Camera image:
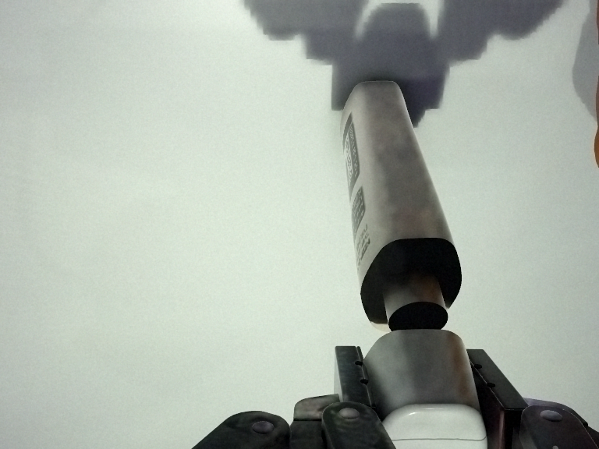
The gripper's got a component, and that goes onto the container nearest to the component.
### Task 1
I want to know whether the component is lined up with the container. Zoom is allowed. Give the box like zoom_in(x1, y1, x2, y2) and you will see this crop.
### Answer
zoom_in(330, 239, 540, 449)
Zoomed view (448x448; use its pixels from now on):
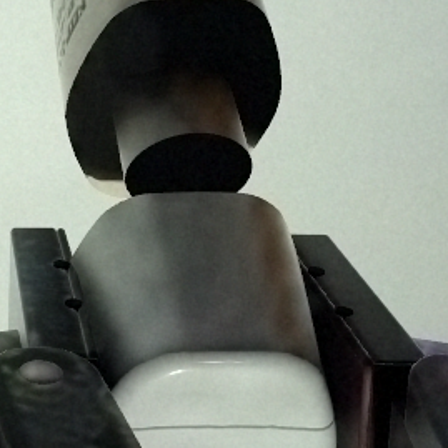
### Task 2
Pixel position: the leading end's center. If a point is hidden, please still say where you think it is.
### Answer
(175, 309)
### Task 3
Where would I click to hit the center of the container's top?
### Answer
(188, 174)
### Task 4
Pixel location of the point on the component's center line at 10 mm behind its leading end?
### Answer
(187, 377)
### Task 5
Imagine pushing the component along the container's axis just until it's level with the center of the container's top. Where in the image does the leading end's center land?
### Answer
(149, 181)
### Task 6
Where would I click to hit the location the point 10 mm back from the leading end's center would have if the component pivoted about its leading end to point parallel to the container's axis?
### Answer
(189, 381)
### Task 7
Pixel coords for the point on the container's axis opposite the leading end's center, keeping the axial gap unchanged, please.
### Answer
(218, 302)
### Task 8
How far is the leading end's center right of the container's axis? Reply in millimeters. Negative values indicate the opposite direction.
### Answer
-6
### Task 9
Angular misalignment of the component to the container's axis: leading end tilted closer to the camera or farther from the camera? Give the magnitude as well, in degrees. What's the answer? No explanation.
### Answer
5° farther
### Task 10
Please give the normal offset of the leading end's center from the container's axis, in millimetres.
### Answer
6
